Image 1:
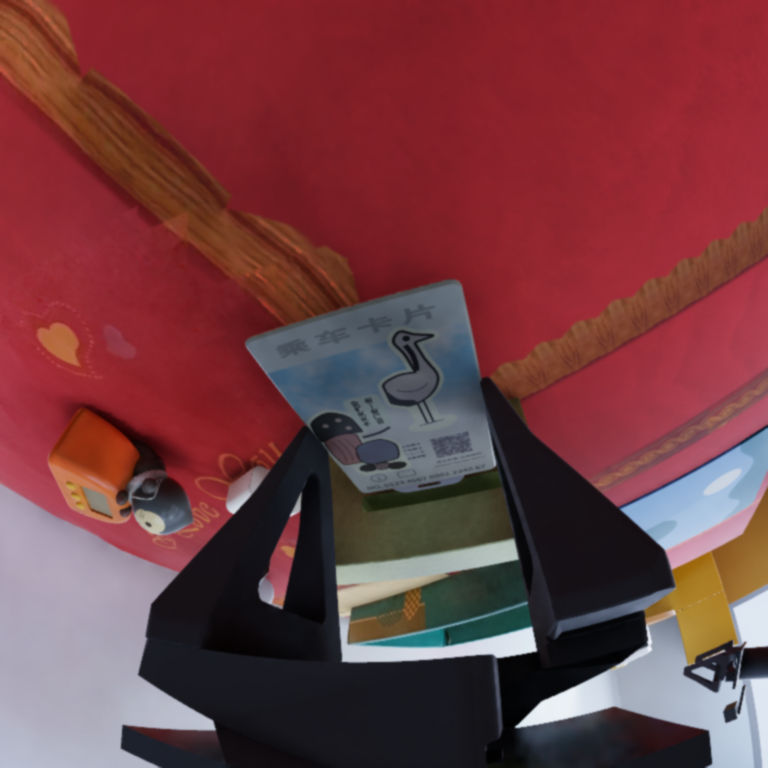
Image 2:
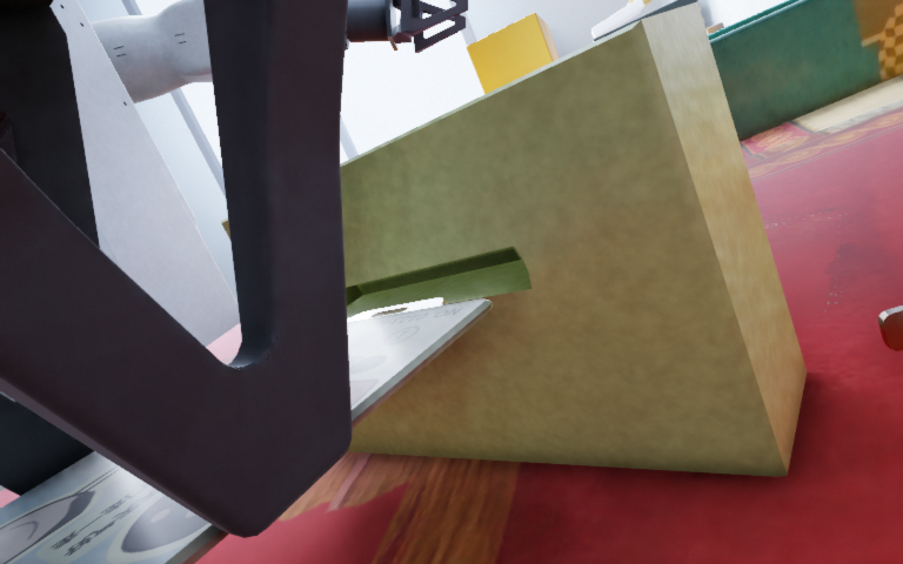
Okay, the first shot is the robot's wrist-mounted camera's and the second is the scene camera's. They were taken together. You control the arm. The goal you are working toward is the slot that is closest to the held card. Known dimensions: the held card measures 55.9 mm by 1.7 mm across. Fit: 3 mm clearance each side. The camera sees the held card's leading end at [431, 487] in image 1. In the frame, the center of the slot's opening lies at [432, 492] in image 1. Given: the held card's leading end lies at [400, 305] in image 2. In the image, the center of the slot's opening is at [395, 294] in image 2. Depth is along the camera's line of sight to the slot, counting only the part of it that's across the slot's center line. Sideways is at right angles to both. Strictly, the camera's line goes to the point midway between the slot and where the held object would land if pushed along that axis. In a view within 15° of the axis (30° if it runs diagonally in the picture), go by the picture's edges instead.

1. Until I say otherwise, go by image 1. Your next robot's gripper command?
Move the held card 2 mm closer to the camera. Then push it straight in.
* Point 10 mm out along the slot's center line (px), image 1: [427, 481]
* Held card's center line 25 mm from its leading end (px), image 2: [306, 371]
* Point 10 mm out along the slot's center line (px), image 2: [361, 318]
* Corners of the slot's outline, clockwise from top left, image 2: [297, 299], [517, 245], [534, 288], [312, 328]
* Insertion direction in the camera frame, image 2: [0.55, -0.43, 0.72]
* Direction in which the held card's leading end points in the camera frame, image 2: [0.56, -0.40, 0.73]
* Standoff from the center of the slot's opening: 0 mm
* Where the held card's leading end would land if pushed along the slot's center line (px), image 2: [401, 305]
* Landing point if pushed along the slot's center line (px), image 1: [431, 487]
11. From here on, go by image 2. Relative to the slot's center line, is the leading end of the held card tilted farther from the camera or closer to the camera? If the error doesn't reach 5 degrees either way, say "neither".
neither
